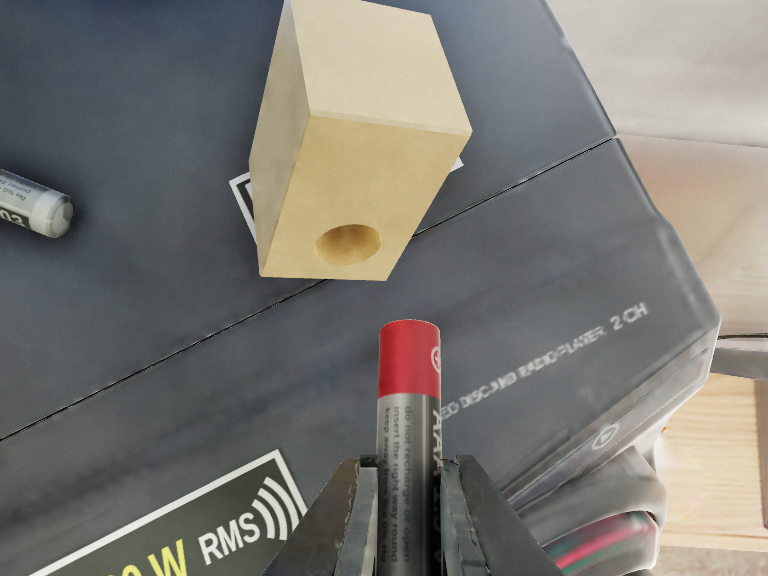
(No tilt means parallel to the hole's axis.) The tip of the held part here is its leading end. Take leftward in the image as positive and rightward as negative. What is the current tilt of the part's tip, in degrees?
-13°
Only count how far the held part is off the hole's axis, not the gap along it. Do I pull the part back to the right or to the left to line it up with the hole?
left
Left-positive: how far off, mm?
-8 mm
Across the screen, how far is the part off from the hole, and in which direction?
8 mm to the right
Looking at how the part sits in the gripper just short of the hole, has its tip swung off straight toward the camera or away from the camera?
Its tip has swung 5° toward the camera.
